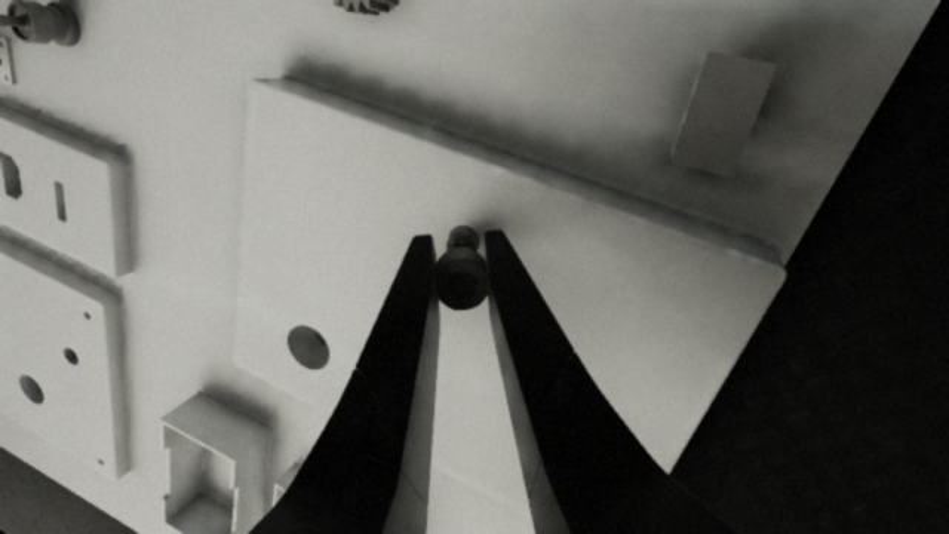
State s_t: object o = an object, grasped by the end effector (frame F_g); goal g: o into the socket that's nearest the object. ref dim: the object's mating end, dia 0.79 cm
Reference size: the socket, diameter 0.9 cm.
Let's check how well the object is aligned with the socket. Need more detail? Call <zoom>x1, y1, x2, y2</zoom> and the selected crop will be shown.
<zoom>350, 160, 520, 330</zoom>
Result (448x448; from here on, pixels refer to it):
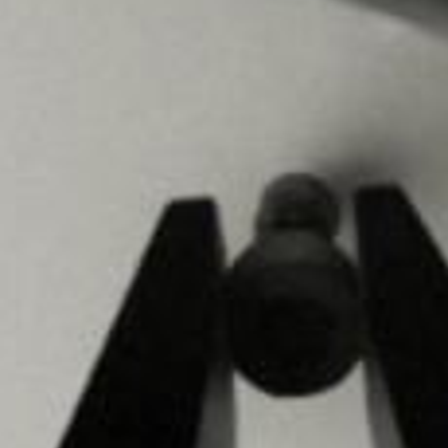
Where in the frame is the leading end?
(291, 226)
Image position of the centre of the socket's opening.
(300, 215)
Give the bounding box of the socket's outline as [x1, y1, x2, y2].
[260, 173, 340, 256]
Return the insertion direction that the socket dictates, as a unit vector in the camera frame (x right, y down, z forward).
[0.35, -0.34, 0.87]
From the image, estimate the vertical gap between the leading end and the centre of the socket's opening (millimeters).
3.5 mm
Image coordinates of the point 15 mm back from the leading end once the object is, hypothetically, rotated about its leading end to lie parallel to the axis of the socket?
(231, 275)
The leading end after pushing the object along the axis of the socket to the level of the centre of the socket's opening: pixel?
(303, 216)
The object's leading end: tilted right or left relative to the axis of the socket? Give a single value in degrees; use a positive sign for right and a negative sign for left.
-22
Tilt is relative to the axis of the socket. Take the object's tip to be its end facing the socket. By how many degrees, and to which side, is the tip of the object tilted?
22° to the left
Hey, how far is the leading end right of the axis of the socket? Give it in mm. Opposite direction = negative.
0.4
